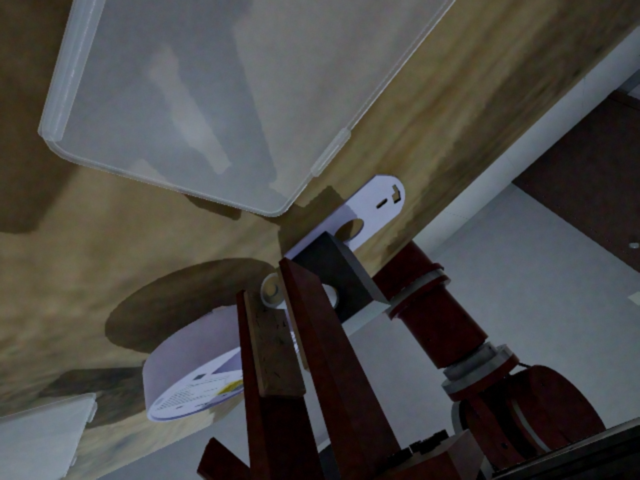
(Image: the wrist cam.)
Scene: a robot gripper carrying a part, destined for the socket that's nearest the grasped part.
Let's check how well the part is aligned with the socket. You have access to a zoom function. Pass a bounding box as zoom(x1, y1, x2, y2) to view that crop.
zoom(280, 250, 380, 350)
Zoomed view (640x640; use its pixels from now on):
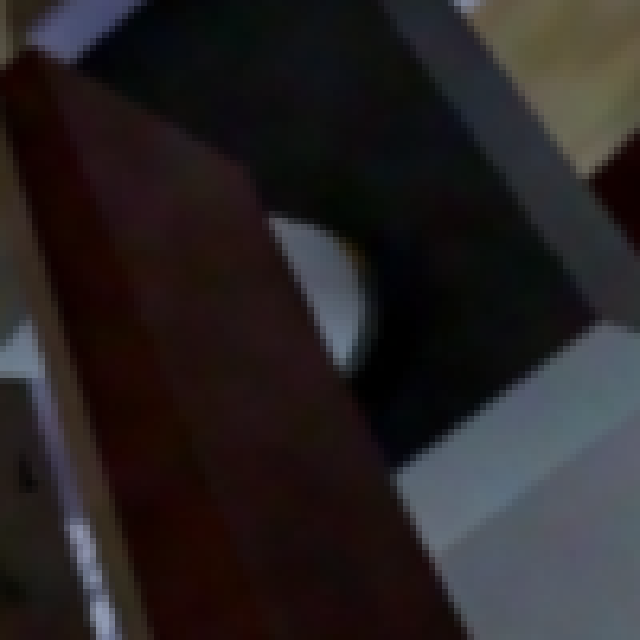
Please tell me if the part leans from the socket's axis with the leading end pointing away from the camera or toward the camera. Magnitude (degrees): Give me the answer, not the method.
toward, 1°
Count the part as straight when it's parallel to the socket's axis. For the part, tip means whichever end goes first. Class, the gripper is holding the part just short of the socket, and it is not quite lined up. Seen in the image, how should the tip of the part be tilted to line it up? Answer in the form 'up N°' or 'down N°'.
down 2°
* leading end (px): (308, 309)
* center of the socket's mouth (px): (327, 347)
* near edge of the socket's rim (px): (405, 362)
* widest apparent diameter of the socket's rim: 175 px
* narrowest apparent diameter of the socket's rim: 154 px
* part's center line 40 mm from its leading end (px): (34, 268)
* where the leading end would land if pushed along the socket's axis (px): (329, 314)
